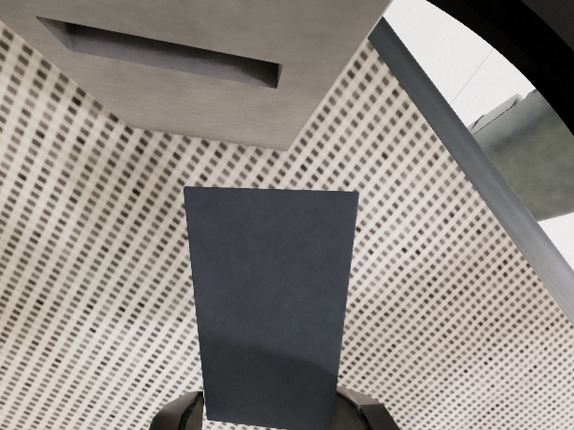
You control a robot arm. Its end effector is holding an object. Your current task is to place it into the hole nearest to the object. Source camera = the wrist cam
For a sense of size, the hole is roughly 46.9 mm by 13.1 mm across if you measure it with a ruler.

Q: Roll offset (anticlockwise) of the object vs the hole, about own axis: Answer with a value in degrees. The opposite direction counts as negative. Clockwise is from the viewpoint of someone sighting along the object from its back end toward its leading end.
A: 14
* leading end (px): (271, 190)

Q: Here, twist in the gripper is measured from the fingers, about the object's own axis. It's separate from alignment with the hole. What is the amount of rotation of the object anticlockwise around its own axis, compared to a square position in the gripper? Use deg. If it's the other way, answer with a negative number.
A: 13
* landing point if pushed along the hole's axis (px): (281, 86)
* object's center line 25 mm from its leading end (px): (269, 284)

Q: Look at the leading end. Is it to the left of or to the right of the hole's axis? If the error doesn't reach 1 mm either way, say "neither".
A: right
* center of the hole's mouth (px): (172, 57)

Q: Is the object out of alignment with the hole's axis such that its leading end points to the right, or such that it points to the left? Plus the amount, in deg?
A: 4° left

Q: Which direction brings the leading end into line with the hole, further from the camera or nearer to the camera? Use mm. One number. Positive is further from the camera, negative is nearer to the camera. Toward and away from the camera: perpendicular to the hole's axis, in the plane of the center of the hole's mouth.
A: -3.4

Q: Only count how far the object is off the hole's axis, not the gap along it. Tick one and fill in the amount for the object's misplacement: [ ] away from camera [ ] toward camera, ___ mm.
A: Away from camera, 3.4 mm
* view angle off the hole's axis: 72°
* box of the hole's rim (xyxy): [33, 15, 283, 88]
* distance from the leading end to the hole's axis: 24.8 mm
